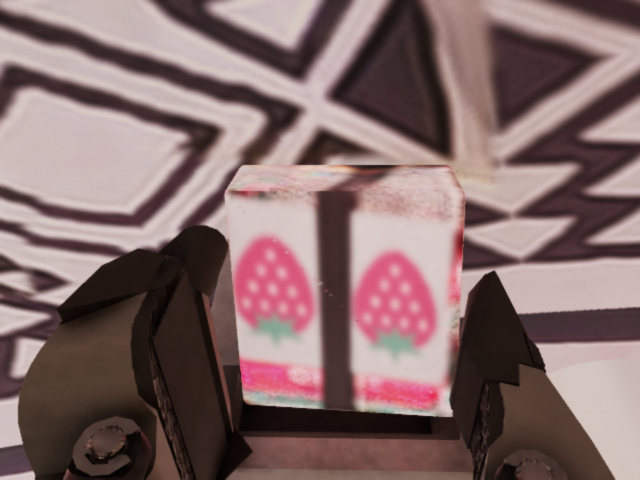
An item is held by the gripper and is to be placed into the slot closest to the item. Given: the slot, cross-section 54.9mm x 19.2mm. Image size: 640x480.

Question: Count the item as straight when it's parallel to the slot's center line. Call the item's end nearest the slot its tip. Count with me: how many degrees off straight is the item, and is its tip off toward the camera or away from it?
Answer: 16 degrees, toward the camera.

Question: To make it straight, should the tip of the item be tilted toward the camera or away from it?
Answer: The tip should be tilted 16° away from the camera.

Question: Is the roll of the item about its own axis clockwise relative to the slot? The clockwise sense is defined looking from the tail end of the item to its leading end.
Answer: yes

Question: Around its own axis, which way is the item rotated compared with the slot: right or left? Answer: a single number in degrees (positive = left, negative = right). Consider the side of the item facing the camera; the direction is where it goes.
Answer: 2

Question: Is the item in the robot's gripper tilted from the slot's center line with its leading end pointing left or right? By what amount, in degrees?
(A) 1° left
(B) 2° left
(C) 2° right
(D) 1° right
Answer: B

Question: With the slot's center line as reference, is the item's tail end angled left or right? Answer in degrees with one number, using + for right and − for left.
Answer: 2

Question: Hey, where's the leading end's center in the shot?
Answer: [348, 388]

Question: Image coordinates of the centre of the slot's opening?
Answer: [334, 400]

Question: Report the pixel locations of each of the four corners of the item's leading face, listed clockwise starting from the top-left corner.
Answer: [254, 362], [444, 373], [455, 419], [242, 405]

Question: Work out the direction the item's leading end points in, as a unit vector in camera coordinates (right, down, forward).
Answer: [-0.03, 0.91, 0.41]

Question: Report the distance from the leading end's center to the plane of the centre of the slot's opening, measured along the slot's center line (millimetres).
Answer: 6 mm

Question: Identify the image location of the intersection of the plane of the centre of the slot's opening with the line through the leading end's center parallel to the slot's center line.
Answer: [348, 401]
